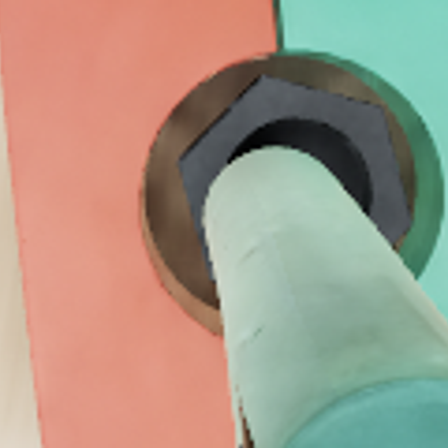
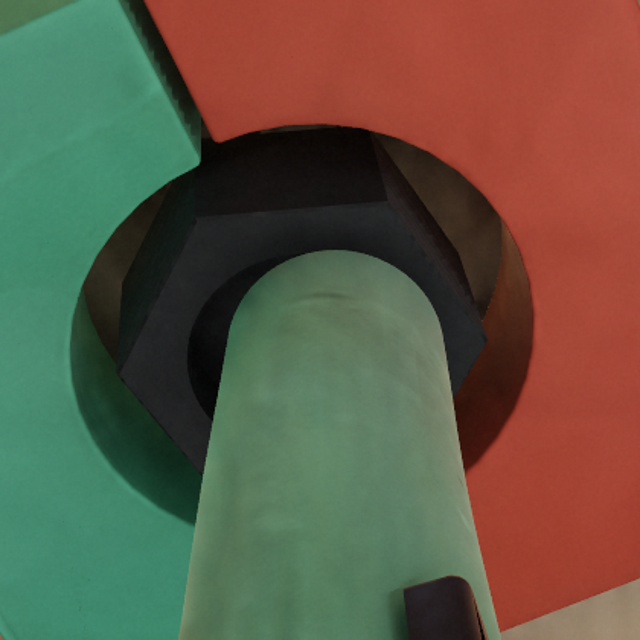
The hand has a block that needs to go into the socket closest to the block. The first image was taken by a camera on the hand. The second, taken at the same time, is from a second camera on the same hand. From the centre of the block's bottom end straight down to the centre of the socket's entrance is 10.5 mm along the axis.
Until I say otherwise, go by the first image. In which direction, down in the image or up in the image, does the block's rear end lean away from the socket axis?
down

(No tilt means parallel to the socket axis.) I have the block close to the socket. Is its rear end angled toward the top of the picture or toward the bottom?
Bottom

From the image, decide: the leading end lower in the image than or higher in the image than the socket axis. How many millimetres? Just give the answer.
lower, 5.2 mm

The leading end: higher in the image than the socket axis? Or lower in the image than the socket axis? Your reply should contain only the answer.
lower

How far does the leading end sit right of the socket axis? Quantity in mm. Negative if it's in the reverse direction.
-6.9

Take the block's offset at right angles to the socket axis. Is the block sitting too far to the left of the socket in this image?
Yes
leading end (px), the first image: [274, 216]
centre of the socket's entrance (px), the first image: [297, 193]
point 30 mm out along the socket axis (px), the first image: [309, 202]
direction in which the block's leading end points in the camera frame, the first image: [-0.01, -0.26, 0.97]
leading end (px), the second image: [335, 350]
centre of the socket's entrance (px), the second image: [302, 358]
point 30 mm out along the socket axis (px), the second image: [314, 446]
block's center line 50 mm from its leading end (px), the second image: [336, 474]
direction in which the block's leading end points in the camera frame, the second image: [0.01, -0.28, 0.96]
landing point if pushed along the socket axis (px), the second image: [330, 322]
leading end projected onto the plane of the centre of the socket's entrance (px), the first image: [271, 212]

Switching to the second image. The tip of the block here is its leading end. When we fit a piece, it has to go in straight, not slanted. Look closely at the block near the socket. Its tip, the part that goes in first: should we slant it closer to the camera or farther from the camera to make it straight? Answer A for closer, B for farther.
A

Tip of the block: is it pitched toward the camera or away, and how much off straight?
Away, 8.1°

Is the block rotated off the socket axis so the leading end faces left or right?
right

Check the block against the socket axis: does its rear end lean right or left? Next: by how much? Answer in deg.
left, 3.4 degrees
